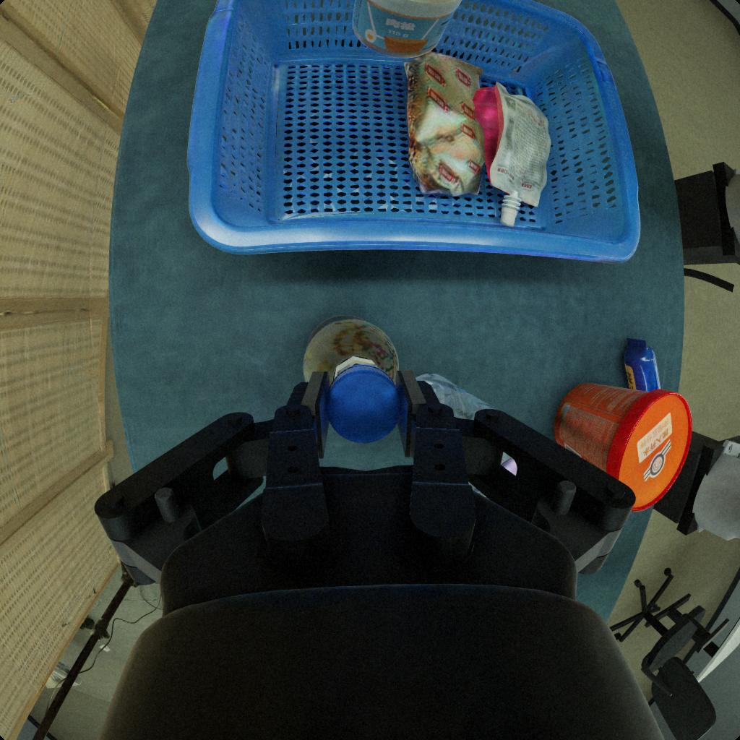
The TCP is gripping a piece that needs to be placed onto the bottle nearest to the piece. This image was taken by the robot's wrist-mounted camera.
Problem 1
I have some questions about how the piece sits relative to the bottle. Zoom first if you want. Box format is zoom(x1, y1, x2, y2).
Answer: zoom(310, 350, 440, 480)
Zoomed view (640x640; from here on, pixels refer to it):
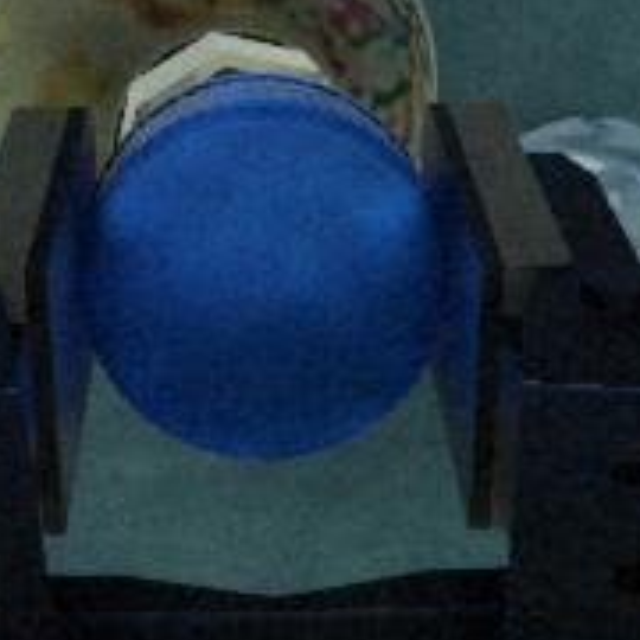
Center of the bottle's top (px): (244, 180)
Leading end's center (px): (259, 243)
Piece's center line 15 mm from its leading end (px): (264, 280)
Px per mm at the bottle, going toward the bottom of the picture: 10.2
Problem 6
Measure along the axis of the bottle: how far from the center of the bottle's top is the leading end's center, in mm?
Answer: Unclear from nearly end-on: probably 6 to 23 mm. A side view would settle it.
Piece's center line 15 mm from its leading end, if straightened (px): (279, 288)
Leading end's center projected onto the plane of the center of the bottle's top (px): (245, 209)
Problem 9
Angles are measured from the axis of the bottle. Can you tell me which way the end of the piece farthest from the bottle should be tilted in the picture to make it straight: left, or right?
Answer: Right
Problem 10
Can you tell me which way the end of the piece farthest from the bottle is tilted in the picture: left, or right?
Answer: Left
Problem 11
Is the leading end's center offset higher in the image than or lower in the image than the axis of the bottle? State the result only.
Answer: Lower
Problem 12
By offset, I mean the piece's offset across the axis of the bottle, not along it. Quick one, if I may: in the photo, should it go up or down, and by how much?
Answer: Up, 3 mm
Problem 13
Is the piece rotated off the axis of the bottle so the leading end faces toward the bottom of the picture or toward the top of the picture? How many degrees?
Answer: Down, 3 degrees
